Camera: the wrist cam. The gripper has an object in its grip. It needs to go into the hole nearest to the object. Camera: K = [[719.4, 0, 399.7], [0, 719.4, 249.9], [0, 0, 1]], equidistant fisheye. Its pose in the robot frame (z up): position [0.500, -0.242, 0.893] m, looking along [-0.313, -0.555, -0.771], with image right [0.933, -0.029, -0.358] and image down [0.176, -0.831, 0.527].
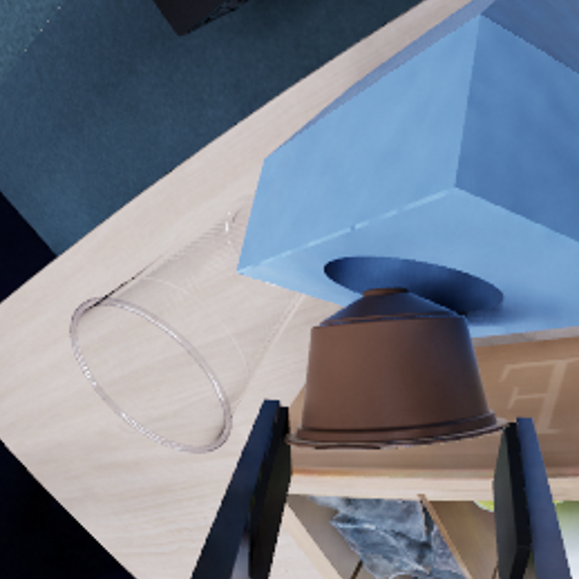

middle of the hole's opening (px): (413,286)
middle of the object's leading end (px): (386,289)
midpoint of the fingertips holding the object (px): (395,447)
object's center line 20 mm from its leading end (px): (392,370)
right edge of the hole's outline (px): (502,301)
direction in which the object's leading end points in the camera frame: [-0.08, -0.99, 0.14]
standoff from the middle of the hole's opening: 1.7 mm
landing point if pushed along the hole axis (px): (387,282)
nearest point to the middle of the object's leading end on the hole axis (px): (412,293)
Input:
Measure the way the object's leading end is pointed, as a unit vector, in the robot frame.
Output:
[-0.29, 0.75, -0.60]
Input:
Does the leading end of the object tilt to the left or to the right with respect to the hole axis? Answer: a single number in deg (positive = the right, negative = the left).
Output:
-14.2
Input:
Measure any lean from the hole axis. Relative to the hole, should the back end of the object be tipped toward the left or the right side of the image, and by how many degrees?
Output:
Toward the left side, 14.2 degrees
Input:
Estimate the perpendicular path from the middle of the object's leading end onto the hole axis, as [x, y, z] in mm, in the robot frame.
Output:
[6.4, -0.4, -1.1]
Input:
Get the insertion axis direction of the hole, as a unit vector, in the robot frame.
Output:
[-0.10, 0.61, -0.78]
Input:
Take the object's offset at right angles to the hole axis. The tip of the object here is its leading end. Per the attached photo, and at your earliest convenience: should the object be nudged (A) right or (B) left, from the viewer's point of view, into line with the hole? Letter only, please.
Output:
A
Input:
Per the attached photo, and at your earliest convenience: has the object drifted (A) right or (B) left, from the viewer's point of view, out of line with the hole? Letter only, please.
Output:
B
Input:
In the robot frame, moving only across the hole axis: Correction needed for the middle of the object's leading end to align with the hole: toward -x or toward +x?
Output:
+x
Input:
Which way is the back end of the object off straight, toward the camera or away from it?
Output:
Away from the camera, by 9.1°.
